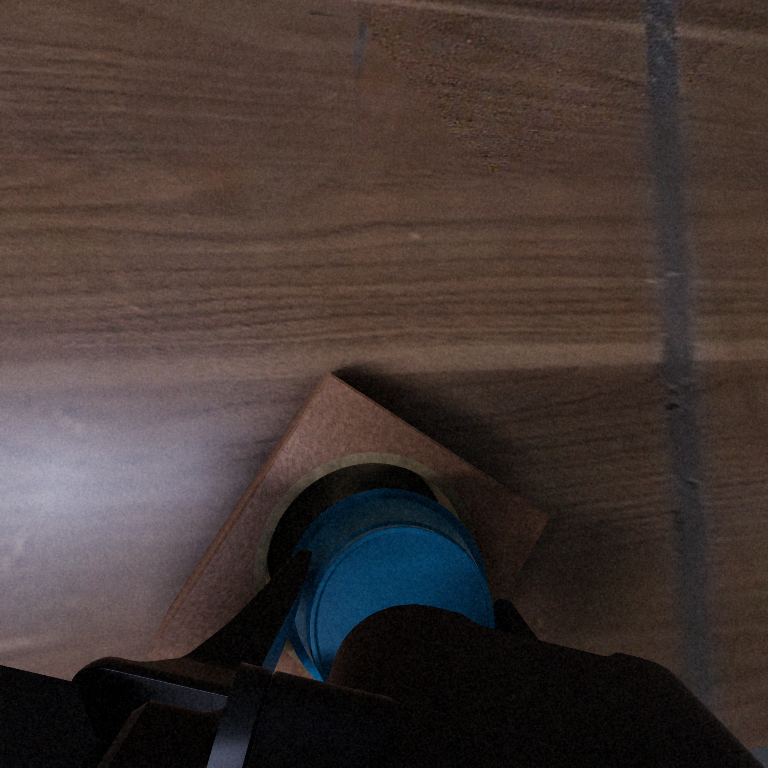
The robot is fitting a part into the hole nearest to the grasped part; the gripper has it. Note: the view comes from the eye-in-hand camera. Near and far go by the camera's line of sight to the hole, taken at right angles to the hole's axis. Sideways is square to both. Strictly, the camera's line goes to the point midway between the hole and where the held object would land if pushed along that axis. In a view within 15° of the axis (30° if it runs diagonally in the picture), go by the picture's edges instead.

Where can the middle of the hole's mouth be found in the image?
(370, 565)

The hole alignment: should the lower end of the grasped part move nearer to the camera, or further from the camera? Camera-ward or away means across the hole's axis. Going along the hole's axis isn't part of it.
Nearer

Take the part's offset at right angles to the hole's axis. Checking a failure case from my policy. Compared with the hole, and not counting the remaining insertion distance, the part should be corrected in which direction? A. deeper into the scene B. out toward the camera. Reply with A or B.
B

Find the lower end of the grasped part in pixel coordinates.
(387, 592)

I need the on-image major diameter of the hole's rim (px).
212 px

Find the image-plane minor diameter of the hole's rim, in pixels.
196 px

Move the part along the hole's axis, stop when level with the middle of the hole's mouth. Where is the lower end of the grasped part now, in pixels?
(382, 584)

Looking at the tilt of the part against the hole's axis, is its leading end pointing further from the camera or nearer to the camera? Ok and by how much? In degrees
Further, 11.1°

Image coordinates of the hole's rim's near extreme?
(321, 477)

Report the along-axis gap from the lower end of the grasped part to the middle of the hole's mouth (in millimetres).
8.0 mm

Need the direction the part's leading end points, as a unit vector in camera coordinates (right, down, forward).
[-0.11, 0.18, 0.98]

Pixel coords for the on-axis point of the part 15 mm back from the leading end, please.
(392, 602)

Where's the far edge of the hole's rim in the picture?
(418, 651)
